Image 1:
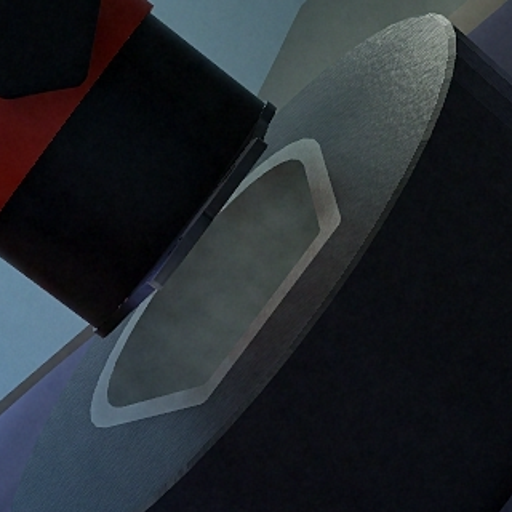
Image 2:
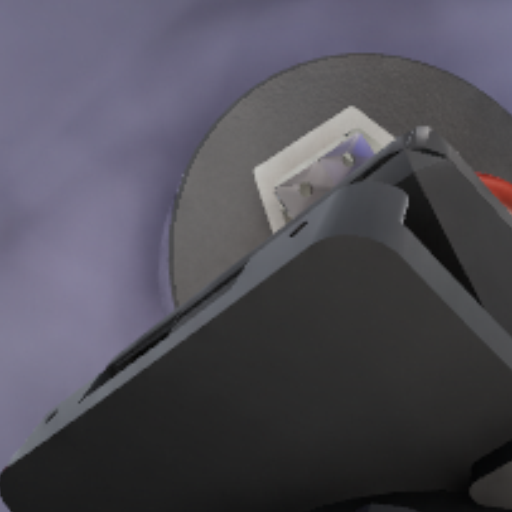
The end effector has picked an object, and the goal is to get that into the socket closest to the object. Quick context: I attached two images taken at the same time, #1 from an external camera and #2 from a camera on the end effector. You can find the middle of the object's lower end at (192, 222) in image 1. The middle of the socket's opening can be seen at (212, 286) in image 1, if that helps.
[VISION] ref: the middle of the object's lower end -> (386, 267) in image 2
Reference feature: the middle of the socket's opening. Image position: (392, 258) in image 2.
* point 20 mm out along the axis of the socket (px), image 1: (123, 215)
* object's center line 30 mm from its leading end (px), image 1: (51, 113)
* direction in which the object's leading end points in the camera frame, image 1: [0.79, 0.59, 0.18]
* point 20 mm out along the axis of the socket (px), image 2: (419, 246)
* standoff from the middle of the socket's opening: 10 mm
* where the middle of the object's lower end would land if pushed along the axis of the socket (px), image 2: (374, 271)
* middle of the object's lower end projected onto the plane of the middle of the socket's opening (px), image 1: (235, 256)

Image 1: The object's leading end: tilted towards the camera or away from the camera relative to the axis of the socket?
towards
